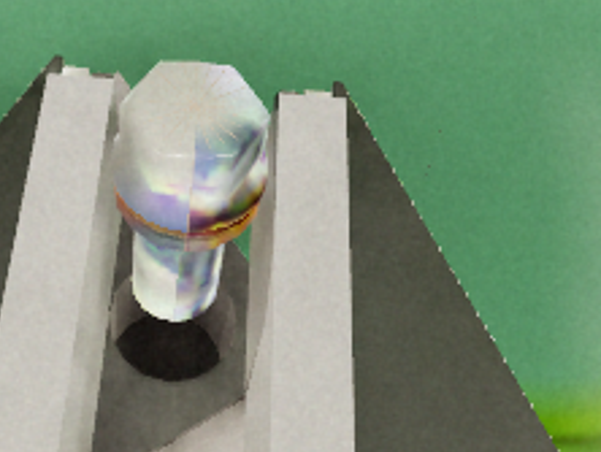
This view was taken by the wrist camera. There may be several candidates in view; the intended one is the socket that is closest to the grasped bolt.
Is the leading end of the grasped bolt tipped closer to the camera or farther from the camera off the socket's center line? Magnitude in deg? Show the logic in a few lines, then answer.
Leading end at (174, 286)
30 mm back along its center line: (194, 112)
If it were straight, that would be at (193, 154)
The difference has a component of 44.1 px farther from the camera
At about 9.6 px/mm, that's 44.1 / 9.6 = 4.6 mm
Its back end leans asin(4.6 / 30) = 9° that way, so its leading end points closer to the camera
So: 9° closer

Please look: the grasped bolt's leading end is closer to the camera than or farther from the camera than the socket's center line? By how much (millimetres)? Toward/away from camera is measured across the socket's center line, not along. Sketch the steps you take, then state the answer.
Leading end at (174, 286), socket at (172, 318)
Gap along the axis ≈ 10.5 mm
Pushed straight in, it lands at (169, 320)
Its miss has a component of 2.0 px closer to the camera
Scale that way ≈ 7.81 px/mm
Offset = 2.0 / 7.81 = 0.3 mm
So: 0.3 mm closer

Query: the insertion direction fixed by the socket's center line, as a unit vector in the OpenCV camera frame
[-0.05, 0.55, 0.83]

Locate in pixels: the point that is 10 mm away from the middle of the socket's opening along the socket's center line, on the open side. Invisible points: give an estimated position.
(177, 287)

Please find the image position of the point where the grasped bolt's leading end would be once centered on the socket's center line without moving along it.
(177, 285)
